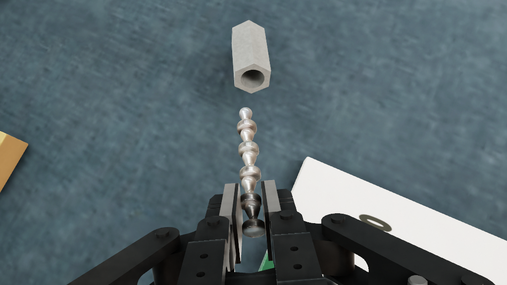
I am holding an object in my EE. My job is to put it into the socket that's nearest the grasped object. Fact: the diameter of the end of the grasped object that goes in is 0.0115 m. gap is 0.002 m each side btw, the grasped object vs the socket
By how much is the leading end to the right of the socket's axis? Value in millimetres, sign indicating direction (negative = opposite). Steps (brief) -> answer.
Leading end at (245, 110), socket at (252, 79)
Gap along the axis ≈ 26.5 mm
Pushed straight in, it lands at (242, 80)
Its miss has a component of 9.8 px to the left
Scale that way ≈ 1.57 px/mm
Offset = 9.8 / 1.57 = 6.2 mm
Final answer: -6.2

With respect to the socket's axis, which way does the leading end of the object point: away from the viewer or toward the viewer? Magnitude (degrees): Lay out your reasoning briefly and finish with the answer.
Leading end at (245, 110)
50 mm back along its center line: (250, 181)
If it were straight, that would be at (251, 181)
The difference has a component of 0.4 px toward the viewer
At about 1.06 px/mm, that's 0.4 / 1.06 = 0.4 mm
Its tail end leans asin(0.4 / 50) = 0° that way
Final answer: 0°
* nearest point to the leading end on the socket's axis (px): (255, 109)
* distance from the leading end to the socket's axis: 6.2 mm
